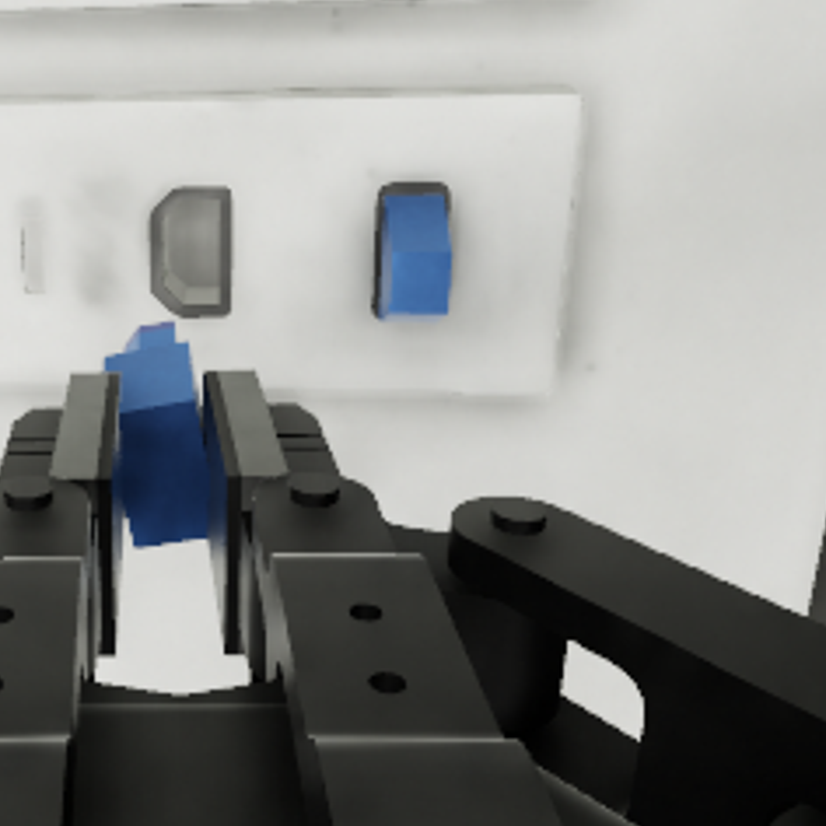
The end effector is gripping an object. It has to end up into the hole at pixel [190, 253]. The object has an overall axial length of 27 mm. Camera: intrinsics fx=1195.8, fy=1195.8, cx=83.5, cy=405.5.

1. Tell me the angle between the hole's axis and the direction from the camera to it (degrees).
14
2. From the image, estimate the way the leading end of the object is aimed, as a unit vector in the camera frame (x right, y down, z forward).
[0.03, -0.49, 0.87]
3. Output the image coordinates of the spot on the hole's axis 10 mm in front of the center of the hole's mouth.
[185, 267]
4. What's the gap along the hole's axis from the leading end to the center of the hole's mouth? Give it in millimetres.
Unclear from nearly end-on: probably 19 to 41 mm. A side view would help.
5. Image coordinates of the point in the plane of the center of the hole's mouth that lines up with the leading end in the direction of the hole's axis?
[179, 311]
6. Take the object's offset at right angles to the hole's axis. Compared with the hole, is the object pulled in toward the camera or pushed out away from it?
Pushed out
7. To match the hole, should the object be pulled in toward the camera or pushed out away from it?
Pulled in
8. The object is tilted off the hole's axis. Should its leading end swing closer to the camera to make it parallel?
No
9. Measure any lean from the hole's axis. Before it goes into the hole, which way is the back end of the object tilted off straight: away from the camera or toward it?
The back end is tilted 6° away from the camera.
